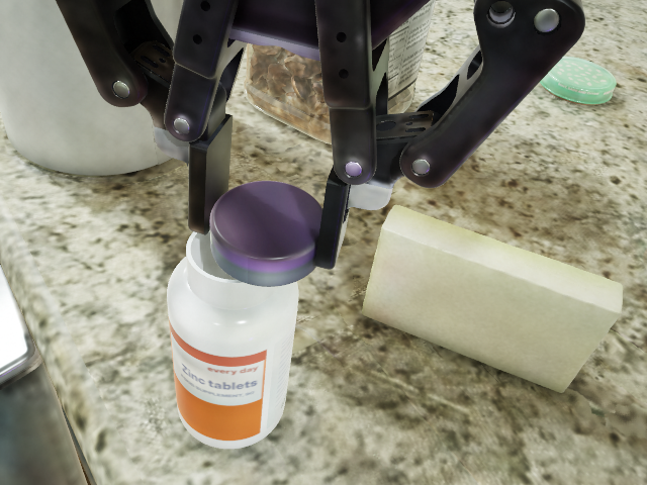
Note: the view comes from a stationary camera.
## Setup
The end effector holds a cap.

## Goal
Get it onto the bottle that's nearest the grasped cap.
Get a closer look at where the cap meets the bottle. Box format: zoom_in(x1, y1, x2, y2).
zoom_in(160, 110, 400, 350)
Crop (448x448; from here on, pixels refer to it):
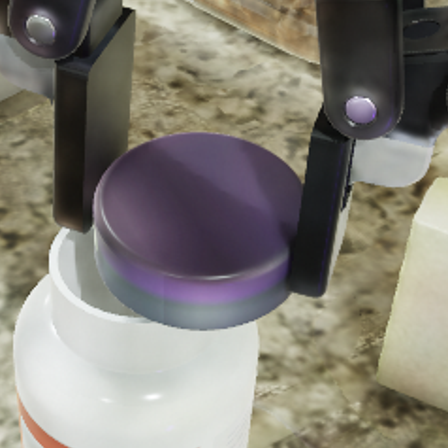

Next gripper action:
Tilt the cap's back end 3° away from the camera, pivoting on its lower end. Shift the cap 12 mm left and 2 mm away from the camera. Then guide it straight on.
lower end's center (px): (201, 251)
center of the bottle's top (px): (139, 258)
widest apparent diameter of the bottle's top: 179 px
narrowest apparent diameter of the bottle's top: 123 px
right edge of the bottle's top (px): (228, 261)
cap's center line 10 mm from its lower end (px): (203, 213)
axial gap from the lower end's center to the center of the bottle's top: 5 mm
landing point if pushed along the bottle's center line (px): (199, 269)
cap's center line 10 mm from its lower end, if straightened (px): (203, 211)
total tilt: 3°
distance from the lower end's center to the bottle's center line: 12 mm
